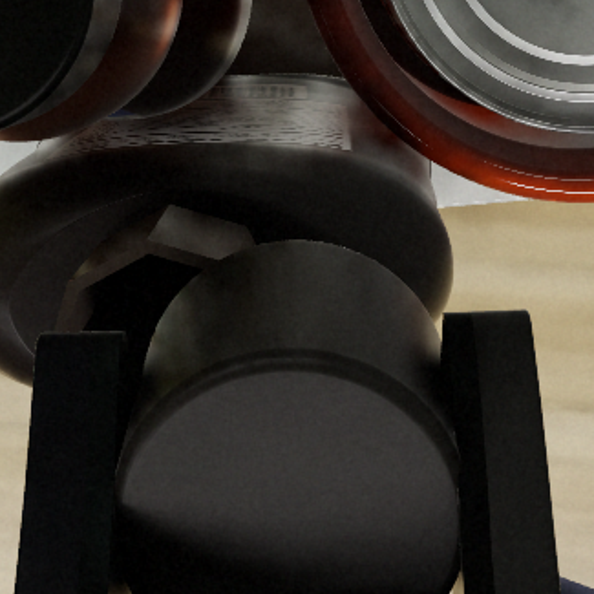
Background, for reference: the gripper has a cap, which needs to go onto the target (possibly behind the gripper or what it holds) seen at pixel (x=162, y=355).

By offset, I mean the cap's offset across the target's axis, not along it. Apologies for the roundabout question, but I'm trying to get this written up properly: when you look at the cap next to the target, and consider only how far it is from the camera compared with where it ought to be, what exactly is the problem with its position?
It's too close to the camera
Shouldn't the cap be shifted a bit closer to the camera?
No
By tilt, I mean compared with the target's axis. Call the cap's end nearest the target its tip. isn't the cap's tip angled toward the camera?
yes
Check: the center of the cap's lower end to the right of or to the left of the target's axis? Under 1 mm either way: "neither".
right
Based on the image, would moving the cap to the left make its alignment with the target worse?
No
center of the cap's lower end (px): [295, 385]
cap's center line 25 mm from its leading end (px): [290, 512]
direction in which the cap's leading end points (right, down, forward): [0.01, -0.23, 0.97]
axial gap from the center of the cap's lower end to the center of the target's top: 1.11 cm
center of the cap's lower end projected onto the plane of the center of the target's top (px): [297, 355]
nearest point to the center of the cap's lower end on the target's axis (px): [149, 385]
